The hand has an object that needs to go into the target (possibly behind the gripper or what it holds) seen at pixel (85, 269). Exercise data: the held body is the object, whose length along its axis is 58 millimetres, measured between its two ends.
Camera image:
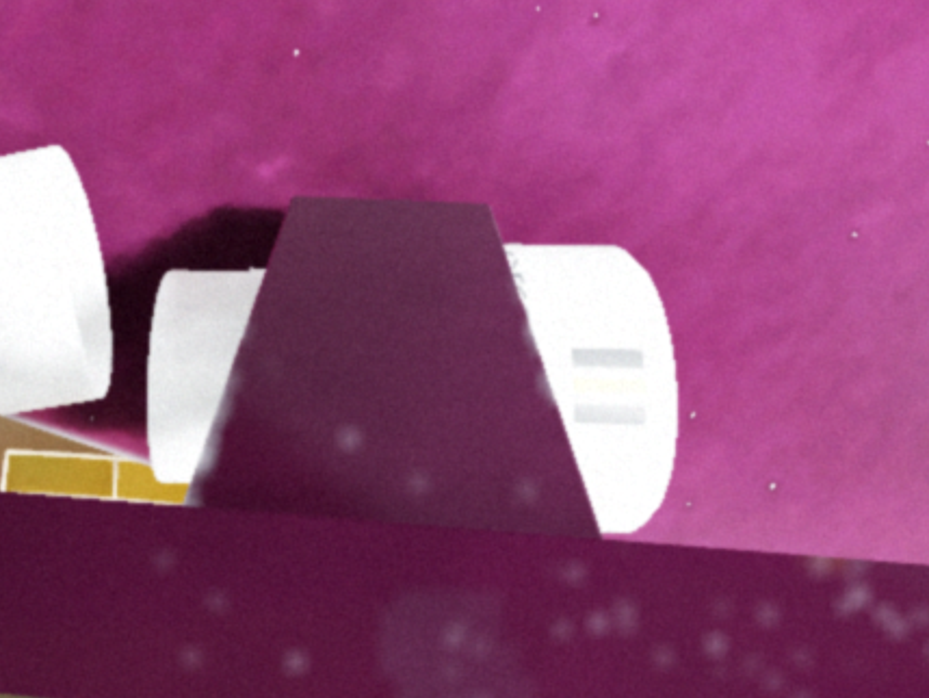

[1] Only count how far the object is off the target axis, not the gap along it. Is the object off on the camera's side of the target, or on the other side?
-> the other side
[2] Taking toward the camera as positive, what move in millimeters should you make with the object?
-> 4.8 mm
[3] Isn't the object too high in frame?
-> No
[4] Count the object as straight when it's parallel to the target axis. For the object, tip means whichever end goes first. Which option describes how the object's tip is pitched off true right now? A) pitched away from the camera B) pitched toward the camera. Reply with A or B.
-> A
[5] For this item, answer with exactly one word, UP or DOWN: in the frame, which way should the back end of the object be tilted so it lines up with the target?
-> UP
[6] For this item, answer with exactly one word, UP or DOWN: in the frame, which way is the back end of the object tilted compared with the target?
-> DOWN
